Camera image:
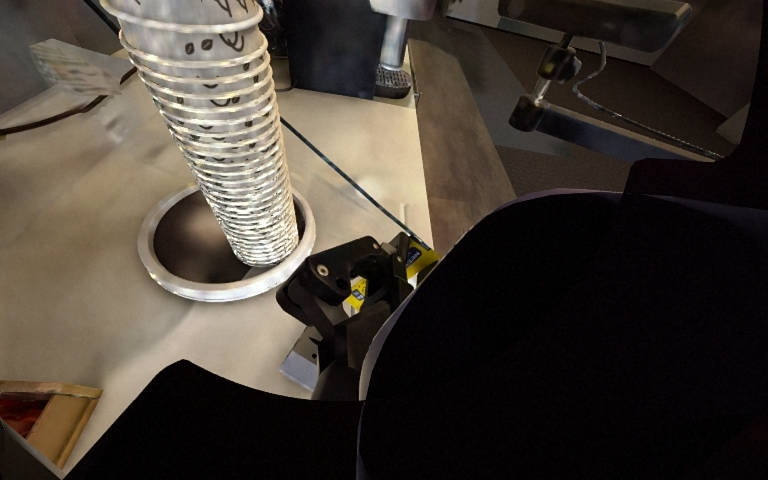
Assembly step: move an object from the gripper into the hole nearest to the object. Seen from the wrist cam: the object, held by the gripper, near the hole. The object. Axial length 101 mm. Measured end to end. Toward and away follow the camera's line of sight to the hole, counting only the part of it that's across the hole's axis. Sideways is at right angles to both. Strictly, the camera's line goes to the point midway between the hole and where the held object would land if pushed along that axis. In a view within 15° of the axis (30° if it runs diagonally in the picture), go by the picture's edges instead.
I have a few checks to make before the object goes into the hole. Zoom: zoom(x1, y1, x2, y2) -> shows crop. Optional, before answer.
zoom(260, 220, 470, 430)
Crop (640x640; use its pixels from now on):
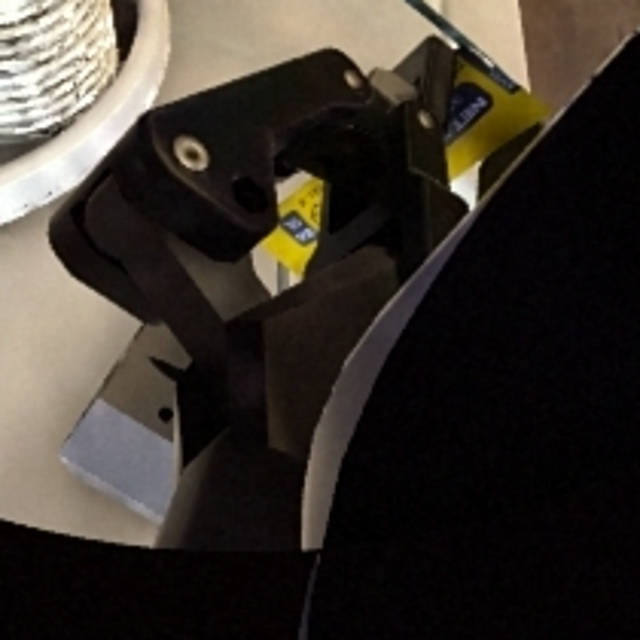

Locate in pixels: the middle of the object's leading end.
(279, 260)

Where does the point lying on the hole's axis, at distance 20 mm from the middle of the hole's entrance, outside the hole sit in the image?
(209, 348)

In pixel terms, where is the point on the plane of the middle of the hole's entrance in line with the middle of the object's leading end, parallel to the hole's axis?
(187, 375)

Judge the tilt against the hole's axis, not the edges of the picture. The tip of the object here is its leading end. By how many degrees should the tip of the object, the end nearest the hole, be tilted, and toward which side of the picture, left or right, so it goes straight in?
9° to the right

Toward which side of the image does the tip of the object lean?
Left

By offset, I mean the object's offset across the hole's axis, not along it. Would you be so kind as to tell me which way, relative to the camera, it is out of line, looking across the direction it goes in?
Away from the camera

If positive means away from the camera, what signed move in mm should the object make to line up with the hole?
-2 mm

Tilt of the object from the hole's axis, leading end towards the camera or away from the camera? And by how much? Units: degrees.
Away, 2°

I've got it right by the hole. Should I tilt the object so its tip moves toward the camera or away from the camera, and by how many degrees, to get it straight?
Tip toward the camera, 2°
